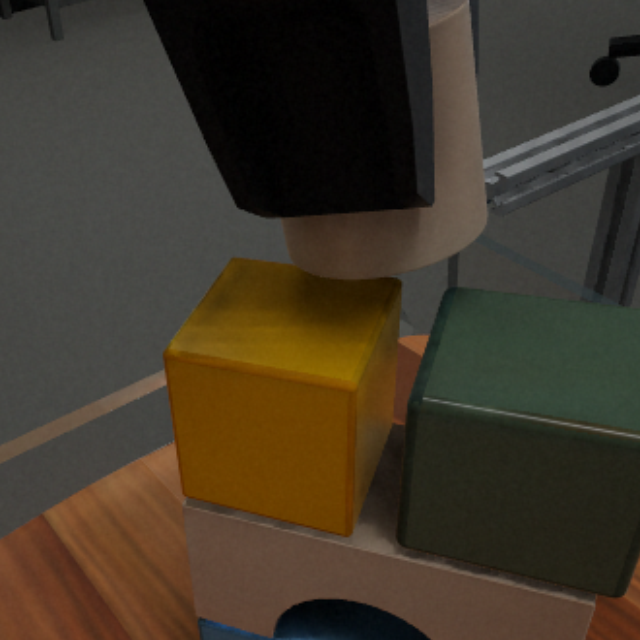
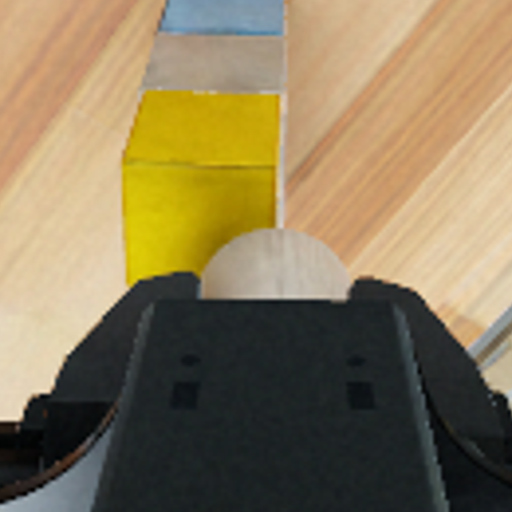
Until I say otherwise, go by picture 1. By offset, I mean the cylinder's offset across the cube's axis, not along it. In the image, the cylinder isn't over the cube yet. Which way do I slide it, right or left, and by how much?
Left, 14.0 mm
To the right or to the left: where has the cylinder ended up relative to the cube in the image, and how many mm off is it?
To the right, 14.0 mm
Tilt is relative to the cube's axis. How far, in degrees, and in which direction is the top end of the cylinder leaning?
10° to the left
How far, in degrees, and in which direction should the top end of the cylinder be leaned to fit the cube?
10° to the right
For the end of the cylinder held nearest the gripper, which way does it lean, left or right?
left
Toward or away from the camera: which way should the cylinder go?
Toward the camera
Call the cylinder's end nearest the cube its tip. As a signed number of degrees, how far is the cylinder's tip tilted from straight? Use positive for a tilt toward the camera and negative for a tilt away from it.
+4°
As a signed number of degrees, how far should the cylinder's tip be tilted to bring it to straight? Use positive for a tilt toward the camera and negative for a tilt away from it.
-4°
